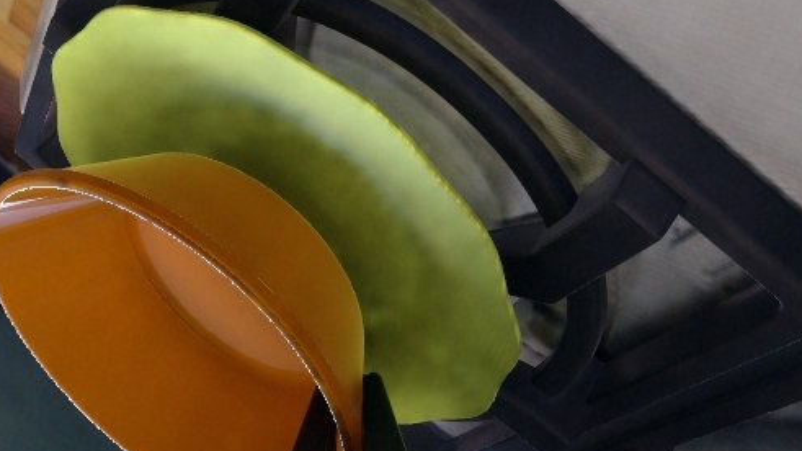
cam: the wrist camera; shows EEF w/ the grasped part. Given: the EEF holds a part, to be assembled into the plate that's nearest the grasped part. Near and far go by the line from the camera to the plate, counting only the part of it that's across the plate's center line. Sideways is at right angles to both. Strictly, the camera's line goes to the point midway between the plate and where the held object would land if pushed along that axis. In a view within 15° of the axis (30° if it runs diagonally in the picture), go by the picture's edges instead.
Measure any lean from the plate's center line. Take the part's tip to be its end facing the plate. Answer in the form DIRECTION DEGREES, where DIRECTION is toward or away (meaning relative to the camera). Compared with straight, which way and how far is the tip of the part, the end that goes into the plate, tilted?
away 3
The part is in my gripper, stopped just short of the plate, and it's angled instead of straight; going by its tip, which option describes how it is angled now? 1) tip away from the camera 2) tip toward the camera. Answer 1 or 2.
1
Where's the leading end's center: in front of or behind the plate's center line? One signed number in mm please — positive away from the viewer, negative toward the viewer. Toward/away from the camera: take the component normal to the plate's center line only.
4.4
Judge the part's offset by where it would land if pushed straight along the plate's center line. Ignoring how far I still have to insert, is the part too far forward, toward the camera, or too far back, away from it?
It's too far back.
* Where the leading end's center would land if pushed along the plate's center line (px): (258, 251)
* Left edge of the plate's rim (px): (90, 100)
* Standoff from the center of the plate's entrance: 4.7 mm
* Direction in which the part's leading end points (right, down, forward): [0.54, -0.63, 0.56]
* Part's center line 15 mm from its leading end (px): (196, 323)
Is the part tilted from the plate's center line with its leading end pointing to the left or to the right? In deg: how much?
Right, 2 degrees
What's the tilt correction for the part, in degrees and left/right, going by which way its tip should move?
2° left
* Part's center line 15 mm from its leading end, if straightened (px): (197, 326)
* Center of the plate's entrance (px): (263, 240)
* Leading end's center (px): (244, 268)
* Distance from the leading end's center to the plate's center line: 4.4 mm
